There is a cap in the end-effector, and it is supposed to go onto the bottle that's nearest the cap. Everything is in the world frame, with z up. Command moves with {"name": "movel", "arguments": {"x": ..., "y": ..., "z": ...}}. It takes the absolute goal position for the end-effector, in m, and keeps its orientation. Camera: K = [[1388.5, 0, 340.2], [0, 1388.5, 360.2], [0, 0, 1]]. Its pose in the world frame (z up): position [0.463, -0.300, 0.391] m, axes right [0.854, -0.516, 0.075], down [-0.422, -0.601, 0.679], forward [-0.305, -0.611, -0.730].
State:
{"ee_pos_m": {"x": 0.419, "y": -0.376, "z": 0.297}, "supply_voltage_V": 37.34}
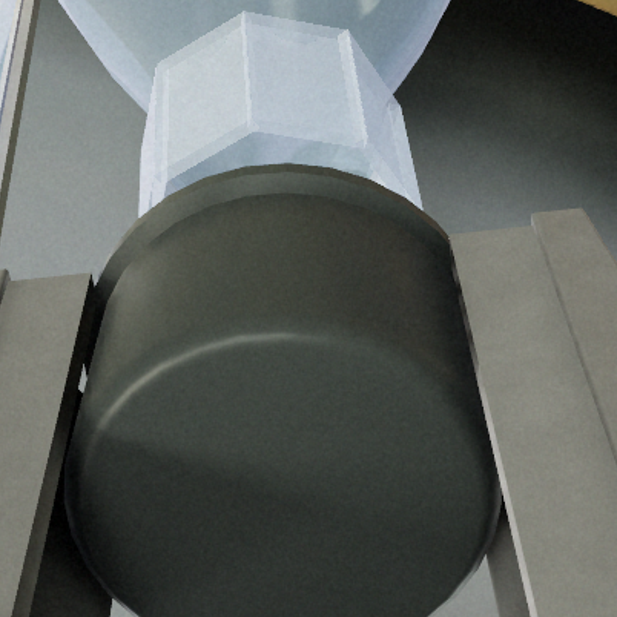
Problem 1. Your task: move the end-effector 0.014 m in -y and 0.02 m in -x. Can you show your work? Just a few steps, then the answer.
Now at {"x": 0.419, "y": -0.376, "z": 0.297}
Move by {"x": -0.020, "y": -0.014, "z": 0.000}
x: 0.419 - 0.020 = 0.399
y: -0.376 - 0.014 = -0.390
z: 0.297 + 0.000 = 0.297
Final answer: {"name": "movel", "arguments": {"x": 0.399, "y": -0.390, "z": 0.297}}
